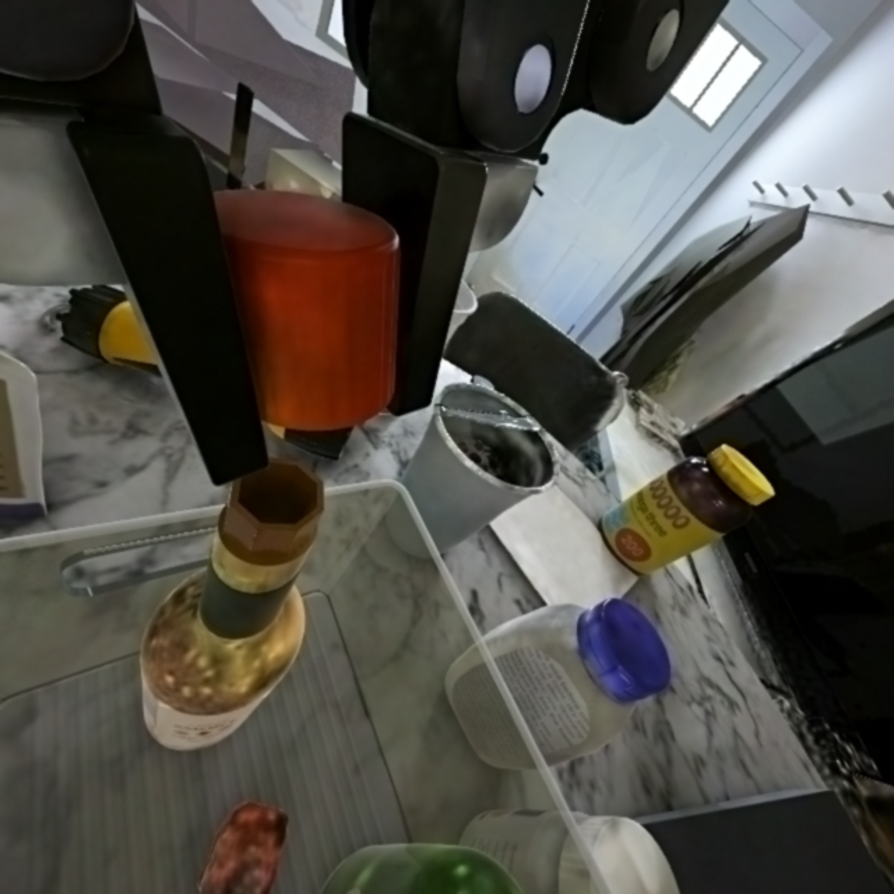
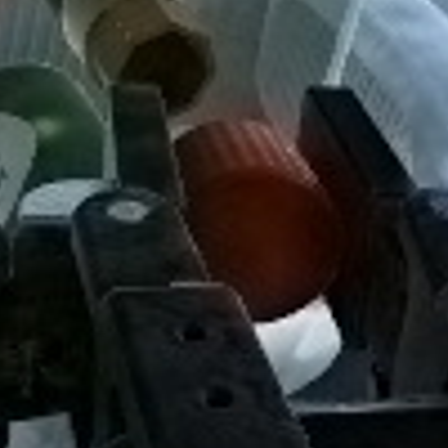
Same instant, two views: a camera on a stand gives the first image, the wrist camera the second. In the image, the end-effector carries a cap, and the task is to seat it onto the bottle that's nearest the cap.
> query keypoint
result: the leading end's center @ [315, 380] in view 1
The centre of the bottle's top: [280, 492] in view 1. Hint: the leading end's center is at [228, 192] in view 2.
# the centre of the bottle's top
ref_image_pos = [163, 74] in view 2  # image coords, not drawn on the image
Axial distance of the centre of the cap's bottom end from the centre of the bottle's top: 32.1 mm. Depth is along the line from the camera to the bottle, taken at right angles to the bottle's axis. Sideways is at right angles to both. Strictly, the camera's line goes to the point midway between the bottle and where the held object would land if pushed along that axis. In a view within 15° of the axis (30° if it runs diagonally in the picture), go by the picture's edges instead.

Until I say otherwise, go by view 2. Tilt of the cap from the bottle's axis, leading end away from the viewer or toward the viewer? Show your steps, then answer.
If it were straight, the cap would be seen about 43° from end-on
It's seen about 27° from end-on
Its tail end leans 43 - 27 = 16° toward the viewer, so its leading end points away from the viewer
Answer: Away
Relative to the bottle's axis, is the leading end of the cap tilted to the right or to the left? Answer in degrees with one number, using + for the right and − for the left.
5
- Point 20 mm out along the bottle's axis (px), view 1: [302, 428]
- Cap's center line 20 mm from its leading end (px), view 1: [308, 233]
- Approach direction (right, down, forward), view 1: [-0.48, 0.63, 0.61]
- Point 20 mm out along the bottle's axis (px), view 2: [207, 140]
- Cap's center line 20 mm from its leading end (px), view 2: [256, 259]
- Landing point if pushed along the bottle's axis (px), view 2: [154, 80]
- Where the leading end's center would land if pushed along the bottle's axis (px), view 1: [274, 497]
